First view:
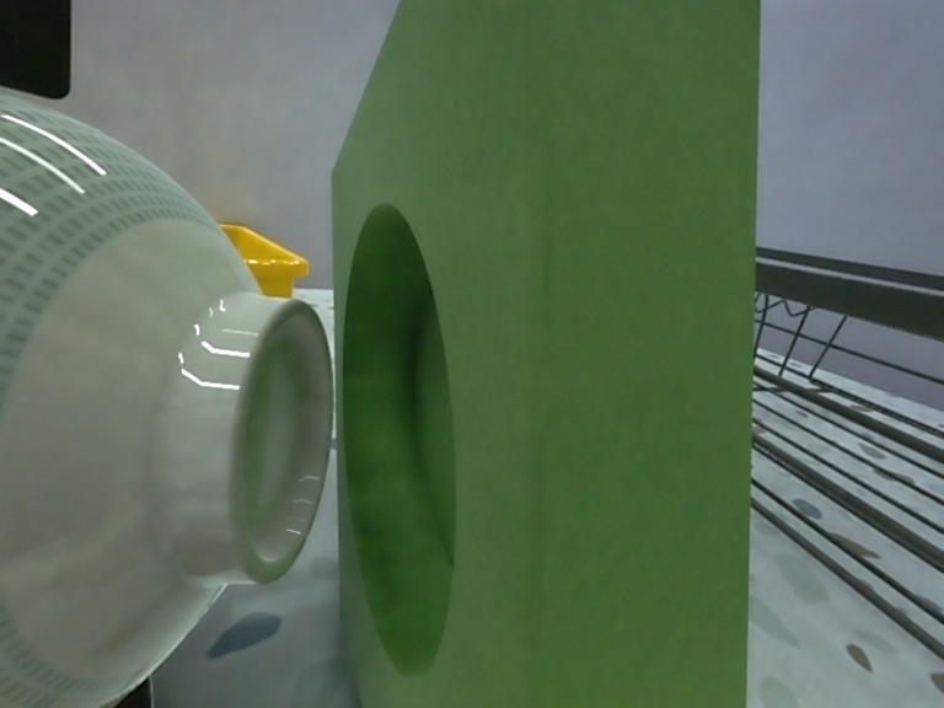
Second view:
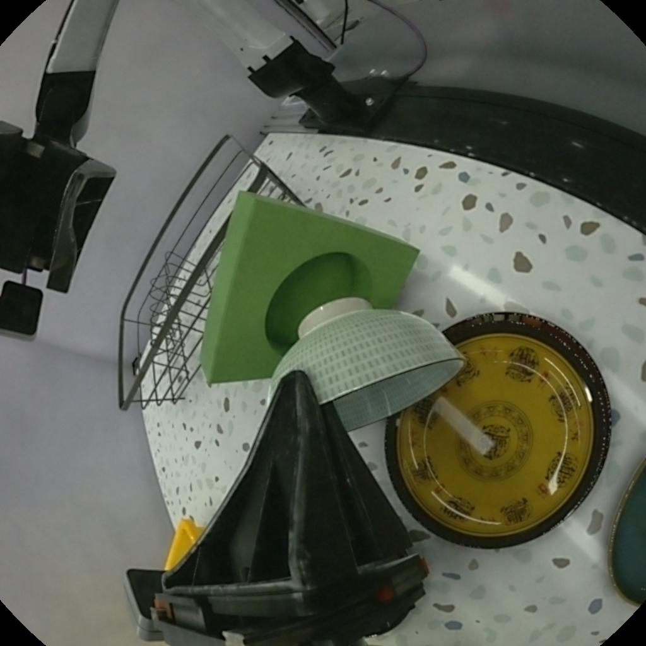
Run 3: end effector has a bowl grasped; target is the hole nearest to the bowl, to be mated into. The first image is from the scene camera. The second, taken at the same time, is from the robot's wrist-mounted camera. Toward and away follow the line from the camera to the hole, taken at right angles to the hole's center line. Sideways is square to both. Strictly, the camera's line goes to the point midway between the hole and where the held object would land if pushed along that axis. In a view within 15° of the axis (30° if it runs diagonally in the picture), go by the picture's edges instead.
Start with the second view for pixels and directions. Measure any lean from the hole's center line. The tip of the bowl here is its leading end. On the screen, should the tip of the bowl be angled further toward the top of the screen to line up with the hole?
No
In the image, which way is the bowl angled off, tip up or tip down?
Tip up
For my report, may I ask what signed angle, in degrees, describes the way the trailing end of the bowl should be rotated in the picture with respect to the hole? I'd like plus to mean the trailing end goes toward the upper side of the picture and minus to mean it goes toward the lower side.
+21°
